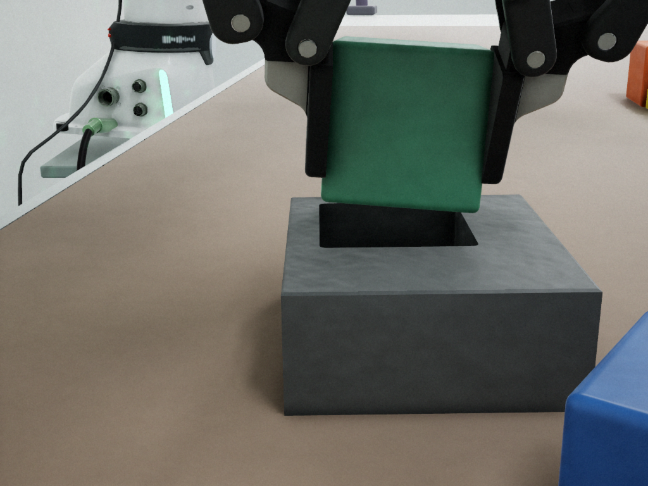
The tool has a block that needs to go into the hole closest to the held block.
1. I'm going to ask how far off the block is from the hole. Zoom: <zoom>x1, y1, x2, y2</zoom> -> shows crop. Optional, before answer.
<zoom>150, 0, 520, 370</zoom>
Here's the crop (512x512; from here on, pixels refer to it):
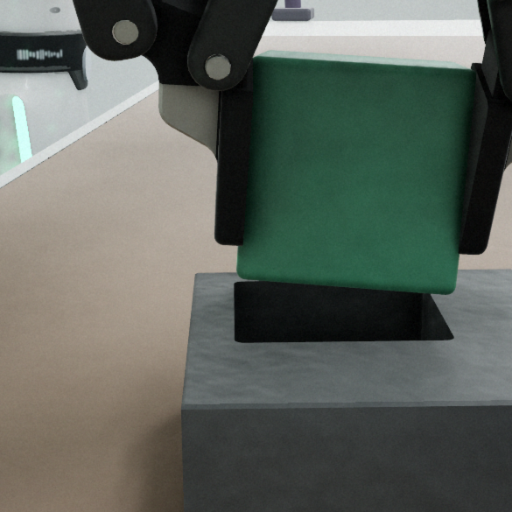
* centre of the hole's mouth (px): (335, 308)
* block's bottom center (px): (344, 266)
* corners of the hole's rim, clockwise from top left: (233, 281), (422, 279), (455, 340), (234, 343)
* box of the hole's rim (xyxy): [233, 279, 455, 343]
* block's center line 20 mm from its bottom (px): (351, 185)
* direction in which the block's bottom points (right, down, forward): [-0.06, 0.96, 0.26]

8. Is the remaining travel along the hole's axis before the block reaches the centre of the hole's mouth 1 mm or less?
no
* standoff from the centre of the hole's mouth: 10.5 mm
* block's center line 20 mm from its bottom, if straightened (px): (346, 186)
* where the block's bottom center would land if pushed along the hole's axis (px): (343, 307)

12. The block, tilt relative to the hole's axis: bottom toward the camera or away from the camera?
toward

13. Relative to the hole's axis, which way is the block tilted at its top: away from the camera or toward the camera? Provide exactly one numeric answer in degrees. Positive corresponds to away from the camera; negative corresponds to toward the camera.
4

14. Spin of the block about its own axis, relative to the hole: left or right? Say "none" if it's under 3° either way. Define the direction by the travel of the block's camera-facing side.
left

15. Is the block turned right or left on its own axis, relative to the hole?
left

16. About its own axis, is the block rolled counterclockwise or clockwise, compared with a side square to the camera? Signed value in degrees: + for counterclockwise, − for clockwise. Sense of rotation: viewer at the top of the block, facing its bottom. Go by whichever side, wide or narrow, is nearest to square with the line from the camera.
1

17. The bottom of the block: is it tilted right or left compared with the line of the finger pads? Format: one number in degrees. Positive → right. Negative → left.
0

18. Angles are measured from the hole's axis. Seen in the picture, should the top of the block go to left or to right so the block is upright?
left

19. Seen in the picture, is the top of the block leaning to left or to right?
right

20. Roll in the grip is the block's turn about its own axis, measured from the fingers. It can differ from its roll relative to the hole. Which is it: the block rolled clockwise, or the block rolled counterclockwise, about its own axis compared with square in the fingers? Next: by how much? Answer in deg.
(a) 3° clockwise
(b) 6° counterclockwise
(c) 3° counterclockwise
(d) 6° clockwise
d
